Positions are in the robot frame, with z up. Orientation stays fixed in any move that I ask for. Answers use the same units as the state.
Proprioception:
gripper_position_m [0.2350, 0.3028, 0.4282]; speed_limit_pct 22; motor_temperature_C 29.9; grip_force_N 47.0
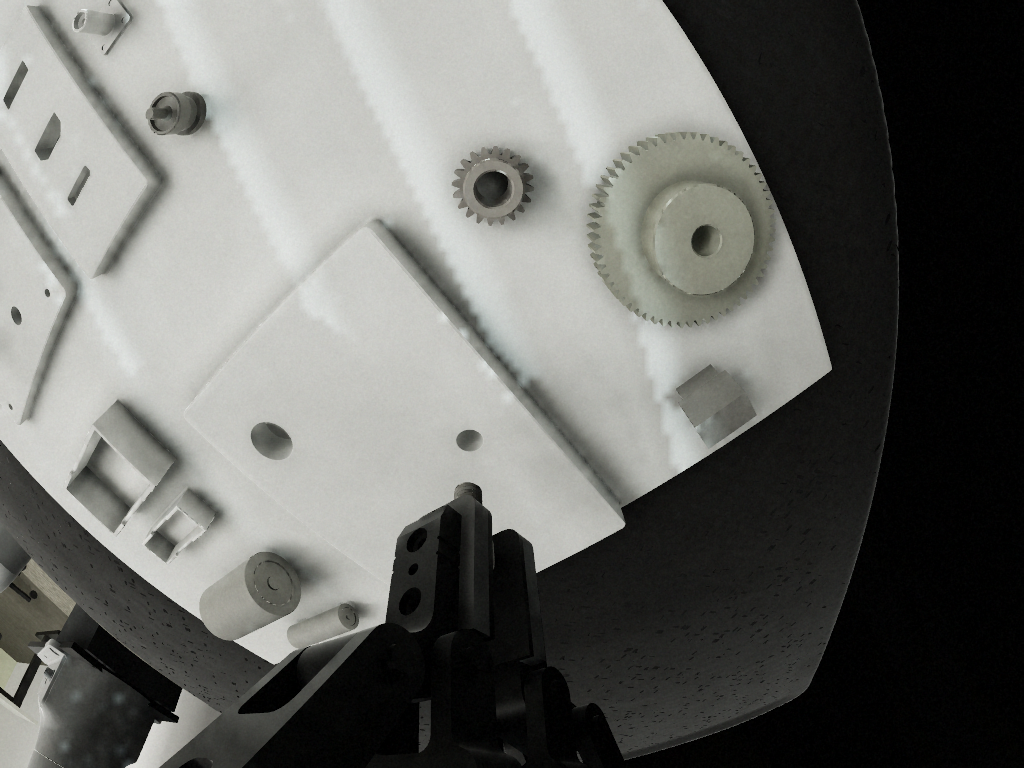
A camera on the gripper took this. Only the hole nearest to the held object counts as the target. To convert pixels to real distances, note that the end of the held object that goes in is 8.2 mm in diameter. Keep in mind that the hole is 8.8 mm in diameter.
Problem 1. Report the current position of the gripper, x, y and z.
[0.2350, 0.3028, 0.4282]

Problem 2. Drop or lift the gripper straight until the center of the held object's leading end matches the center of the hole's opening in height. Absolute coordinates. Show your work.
Now at [0.2350, 0.3028, 0.4282]
Move by [0.0000, 0.0000, -0.0255]
x: 0.2350 + 0.0000 = 0.2350
y: 0.3028 + 0.0000 = 0.3028
z: 0.4282 - 0.0255 = 0.4027
Answer: [0.2350, 0.3028, 0.4027]

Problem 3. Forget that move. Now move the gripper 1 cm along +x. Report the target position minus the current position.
[0.0100, 0.0000, 0.0000]
